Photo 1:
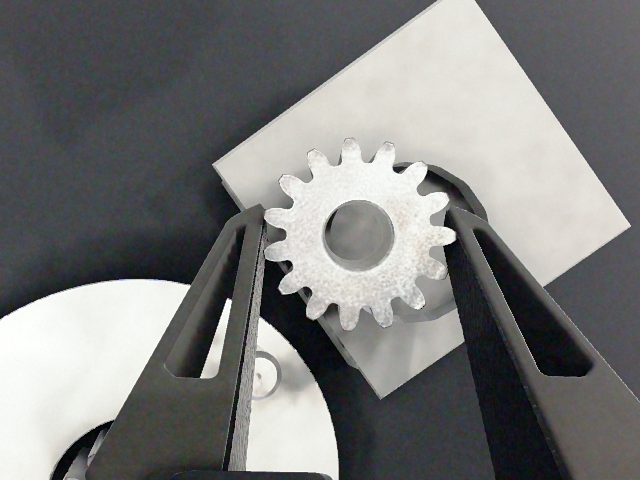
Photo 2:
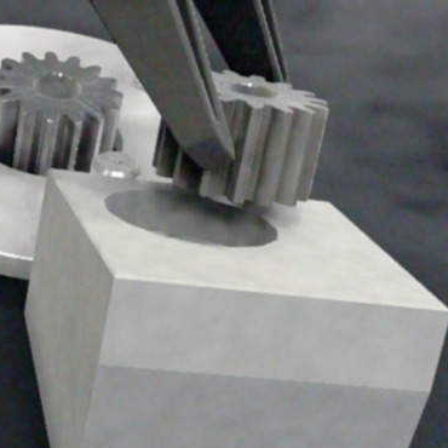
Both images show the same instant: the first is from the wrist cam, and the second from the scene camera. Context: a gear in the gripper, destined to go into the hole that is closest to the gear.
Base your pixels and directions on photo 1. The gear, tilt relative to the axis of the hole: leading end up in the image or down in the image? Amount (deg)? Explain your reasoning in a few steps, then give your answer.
Leading end at (352, 232)
20 mm back along its center line: (357, 234)
If it were straight, that would be at (356, 235)
The difference has a component of 0.5 px up in the image
At about 4.41 px/mm, that's 0.5 / 4.41 = 0.1 mm
Its back end leans asin(0.1 / 20) = 0° that way
=> 0 degrees

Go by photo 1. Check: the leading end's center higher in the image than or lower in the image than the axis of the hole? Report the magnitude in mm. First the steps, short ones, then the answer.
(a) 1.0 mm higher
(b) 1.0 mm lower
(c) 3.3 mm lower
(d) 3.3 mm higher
Leading end at (352, 232), hole at (410, 243)
Gap along the axis ≈ 7.6 mm
Pushed straight in, it lands at (350, 231)
Its miss has a component of 11.6 px up in the image
Scale that way ≈ 3.54 px/mm
Offset = 11.6 / 3.54 = 3.3 mm
=> d
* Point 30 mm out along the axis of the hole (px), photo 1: (432, 250)
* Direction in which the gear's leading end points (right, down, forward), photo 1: [0.01, -0.04, 1.00]
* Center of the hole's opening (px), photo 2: (191, 217)
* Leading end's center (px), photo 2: (230, 181)
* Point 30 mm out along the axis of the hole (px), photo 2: (214, 103)
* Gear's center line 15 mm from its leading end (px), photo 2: (241, 126)
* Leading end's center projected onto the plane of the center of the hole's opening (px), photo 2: (224, 209)
